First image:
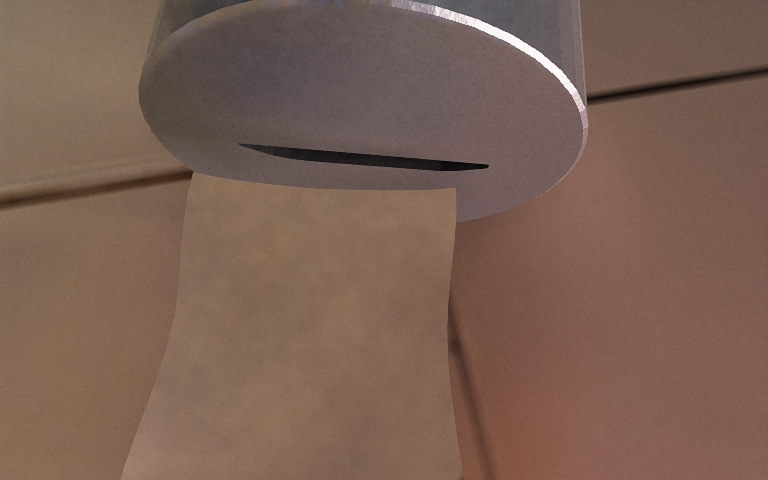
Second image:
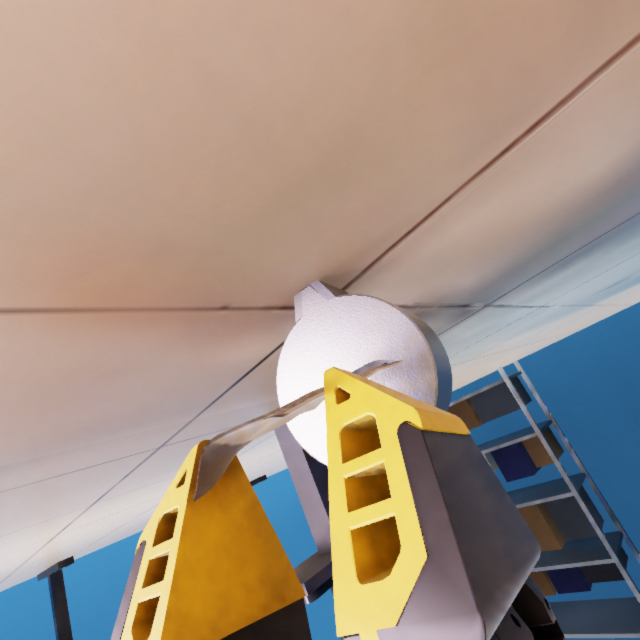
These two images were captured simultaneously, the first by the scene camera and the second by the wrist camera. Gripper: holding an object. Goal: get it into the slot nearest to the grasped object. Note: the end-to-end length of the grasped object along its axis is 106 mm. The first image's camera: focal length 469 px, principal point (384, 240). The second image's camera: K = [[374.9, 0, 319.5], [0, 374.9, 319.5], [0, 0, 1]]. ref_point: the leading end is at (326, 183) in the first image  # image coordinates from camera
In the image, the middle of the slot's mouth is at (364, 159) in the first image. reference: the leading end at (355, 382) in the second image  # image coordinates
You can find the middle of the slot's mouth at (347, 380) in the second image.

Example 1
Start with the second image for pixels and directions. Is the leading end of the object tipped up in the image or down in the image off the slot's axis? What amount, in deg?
8 degrees up
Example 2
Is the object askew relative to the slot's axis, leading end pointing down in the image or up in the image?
Up
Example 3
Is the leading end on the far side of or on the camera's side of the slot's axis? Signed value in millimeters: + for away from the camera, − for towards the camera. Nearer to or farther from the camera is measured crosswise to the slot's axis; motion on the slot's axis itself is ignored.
-9
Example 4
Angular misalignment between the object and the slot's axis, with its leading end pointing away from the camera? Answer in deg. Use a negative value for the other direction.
3
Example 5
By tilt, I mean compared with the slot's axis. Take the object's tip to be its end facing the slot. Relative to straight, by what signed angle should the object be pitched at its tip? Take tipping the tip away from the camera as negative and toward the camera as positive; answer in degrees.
+3°
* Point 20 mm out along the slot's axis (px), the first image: (357, 240)
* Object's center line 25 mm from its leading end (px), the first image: (313, 290)
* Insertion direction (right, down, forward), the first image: [0.07, -0.95, 0.30]
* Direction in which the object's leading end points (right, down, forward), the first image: [0.05, -0.90, 0.44]
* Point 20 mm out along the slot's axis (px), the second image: (330, 382)
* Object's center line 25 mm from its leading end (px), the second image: (336, 391)
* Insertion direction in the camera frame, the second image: [0.49, 0.11, 0.87]
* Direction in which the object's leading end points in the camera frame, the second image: [0.43, -0.02, 0.90]
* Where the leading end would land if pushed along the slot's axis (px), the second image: (362, 381)
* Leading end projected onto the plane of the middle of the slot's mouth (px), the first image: (330, 148)
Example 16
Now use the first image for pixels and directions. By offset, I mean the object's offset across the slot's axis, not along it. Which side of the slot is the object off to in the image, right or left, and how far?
Left, 8 mm
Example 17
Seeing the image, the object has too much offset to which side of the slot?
The left
